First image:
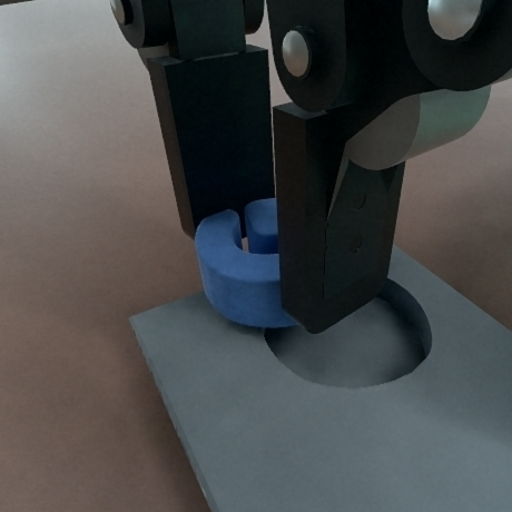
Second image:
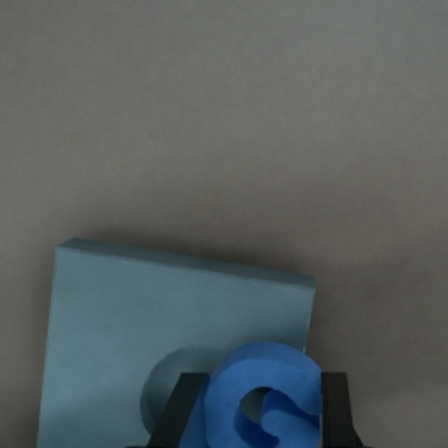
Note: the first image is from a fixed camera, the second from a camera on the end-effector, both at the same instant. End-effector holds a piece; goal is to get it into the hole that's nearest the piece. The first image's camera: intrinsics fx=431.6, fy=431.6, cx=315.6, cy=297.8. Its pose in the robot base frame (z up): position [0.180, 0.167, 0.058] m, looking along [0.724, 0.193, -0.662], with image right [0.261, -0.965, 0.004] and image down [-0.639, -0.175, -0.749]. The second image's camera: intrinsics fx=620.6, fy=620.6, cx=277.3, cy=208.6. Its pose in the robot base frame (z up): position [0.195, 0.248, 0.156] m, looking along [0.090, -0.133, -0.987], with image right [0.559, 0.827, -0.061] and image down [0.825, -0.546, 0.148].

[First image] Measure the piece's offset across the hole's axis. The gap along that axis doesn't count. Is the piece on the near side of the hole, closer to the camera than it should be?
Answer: No

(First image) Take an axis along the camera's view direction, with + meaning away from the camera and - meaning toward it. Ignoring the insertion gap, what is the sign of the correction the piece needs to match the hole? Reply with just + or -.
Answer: -

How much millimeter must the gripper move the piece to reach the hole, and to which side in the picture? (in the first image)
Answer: 15 mm to the right

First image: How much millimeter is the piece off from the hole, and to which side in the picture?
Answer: 15 mm to the left

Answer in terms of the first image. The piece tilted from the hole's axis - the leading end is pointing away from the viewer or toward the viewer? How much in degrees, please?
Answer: 1.2 degrees toward

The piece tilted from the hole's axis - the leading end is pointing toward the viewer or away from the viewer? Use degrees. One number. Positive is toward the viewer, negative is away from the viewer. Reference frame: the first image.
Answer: +1.2
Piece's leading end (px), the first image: [273, 280]
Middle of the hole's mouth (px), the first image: [343, 321]
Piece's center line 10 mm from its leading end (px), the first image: [271, 242]
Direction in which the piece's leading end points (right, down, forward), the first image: [-0.01, 0.76, 0.65]
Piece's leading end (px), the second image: [266, 393]
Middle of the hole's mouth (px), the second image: [203, 403]
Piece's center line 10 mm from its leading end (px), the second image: [263, 411]
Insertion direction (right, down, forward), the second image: [0.06, -0.15, 0.99]
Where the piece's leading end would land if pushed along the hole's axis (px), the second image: [267, 389]
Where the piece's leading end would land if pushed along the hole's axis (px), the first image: [274, 288]
